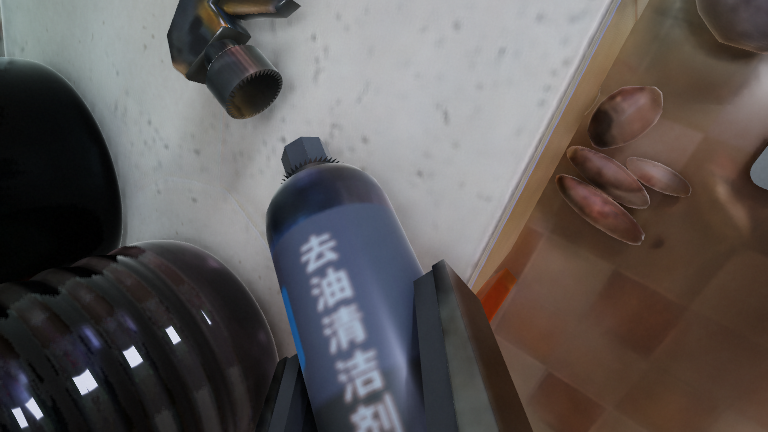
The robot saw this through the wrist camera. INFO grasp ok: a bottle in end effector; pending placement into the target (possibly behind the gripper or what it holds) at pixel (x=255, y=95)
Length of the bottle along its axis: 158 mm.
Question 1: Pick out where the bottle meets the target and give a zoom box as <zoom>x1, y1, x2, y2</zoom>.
<zoom>140, 0, 400, 260</zoom>
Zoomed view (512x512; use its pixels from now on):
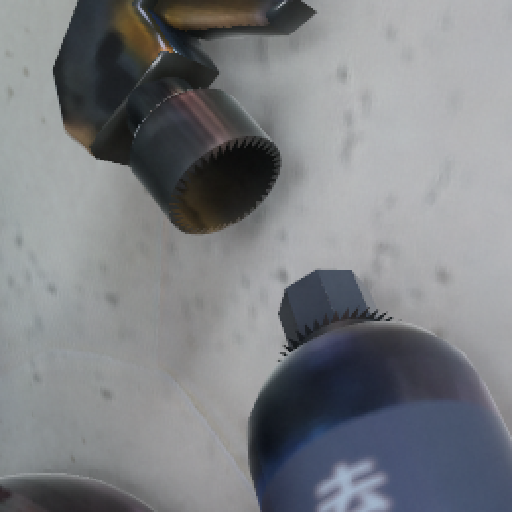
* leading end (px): (324, 301)
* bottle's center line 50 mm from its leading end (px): (392, 487)
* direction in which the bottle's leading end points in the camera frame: [-0.36, -0.79, 0.50]
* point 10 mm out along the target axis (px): (253, 219)
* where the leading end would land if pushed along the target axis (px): (228, 187)
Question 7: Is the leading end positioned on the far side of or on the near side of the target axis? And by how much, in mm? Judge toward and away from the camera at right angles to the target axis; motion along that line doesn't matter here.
0 mm
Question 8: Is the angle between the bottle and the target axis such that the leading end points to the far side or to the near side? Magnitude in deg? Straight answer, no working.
far side, 21°
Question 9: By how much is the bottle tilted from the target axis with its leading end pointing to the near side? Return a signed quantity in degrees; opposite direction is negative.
-21
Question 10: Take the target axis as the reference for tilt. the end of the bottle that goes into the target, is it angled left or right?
right
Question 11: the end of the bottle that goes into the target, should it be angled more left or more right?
left
